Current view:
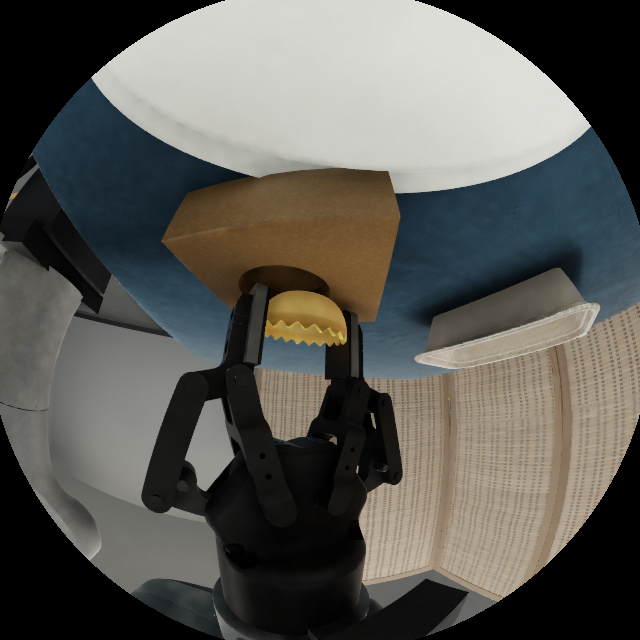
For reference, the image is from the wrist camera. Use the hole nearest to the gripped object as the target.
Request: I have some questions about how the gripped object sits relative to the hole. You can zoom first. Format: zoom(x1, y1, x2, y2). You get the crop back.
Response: zoom(230, 190, 450, 410)
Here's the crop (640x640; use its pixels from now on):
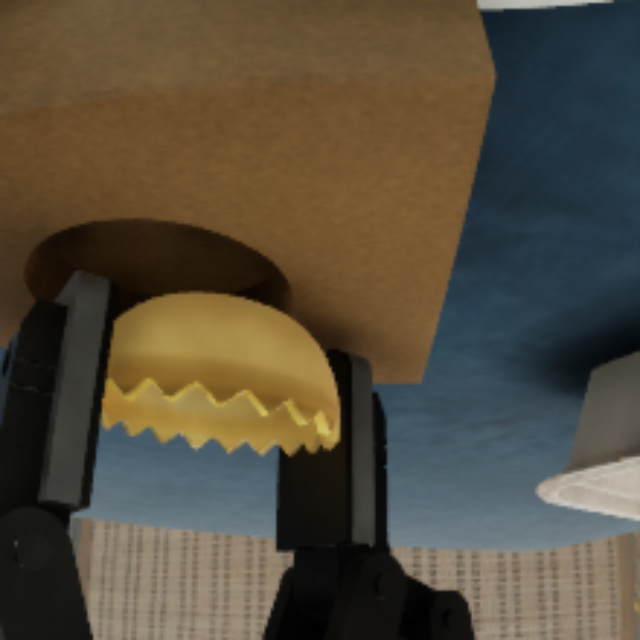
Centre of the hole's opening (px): [157, 295]
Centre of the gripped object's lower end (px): [220, 316]
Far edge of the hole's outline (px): [156, 349]
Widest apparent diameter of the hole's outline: 270 px
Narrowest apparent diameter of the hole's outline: 128 px
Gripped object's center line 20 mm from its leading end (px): [206, 423]
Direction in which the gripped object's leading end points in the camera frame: [0.11, -0.96, 0.26]
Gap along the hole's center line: 2 mm
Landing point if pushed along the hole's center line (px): [221, 306]
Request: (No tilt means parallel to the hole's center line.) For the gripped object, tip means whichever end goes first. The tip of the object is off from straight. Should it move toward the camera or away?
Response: away
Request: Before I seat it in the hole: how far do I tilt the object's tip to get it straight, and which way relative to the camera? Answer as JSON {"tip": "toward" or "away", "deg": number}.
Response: {"tip": "away", "deg": 6.7}
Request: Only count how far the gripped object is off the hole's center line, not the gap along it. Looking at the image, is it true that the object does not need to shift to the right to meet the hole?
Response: Yes
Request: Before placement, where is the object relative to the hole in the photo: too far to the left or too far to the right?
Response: It's too far to the right.
